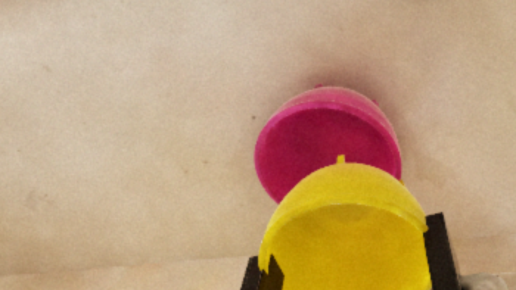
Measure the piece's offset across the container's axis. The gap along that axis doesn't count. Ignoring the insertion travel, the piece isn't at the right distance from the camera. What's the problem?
It's too far from the camera.

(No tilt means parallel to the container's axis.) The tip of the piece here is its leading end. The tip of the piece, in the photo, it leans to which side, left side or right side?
left

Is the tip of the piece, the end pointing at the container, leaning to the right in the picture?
No

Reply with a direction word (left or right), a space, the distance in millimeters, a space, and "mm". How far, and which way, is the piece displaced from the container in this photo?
right 11.5 mm
